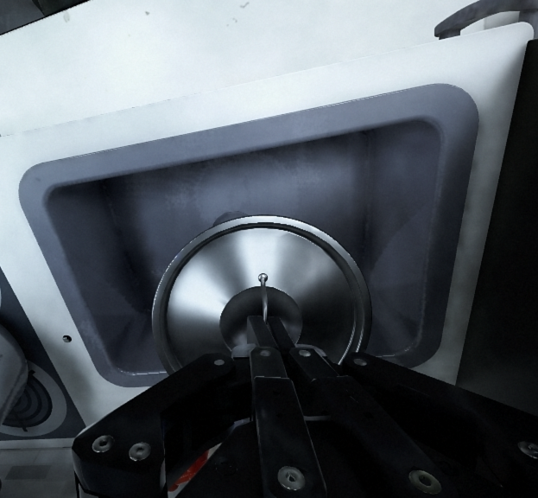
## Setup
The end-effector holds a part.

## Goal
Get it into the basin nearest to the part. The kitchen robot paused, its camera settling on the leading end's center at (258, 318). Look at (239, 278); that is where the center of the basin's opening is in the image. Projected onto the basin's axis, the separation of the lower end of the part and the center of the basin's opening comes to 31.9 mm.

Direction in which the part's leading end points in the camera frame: [0.03, -0.18, 0.98]
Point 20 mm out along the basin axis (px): (240, 295)
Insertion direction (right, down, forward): [0.09, -0.44, 0.89]
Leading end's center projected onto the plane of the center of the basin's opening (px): (254, 287)
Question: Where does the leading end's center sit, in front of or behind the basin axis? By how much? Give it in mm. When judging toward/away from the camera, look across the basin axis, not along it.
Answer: Behind, 8.0 mm
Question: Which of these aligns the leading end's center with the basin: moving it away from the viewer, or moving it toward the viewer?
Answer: Toward
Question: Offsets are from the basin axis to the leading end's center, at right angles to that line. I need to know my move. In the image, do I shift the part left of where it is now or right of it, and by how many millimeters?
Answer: Left of it, 9.4 mm
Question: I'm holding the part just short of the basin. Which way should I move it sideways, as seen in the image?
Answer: Left.
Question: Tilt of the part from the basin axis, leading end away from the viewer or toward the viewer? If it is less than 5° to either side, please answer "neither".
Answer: Away
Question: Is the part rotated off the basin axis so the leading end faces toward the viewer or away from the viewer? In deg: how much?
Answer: Away, 15°
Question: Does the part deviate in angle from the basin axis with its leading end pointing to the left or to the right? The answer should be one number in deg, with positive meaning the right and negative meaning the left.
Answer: -5
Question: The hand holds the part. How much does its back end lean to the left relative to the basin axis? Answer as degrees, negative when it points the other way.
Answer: -5
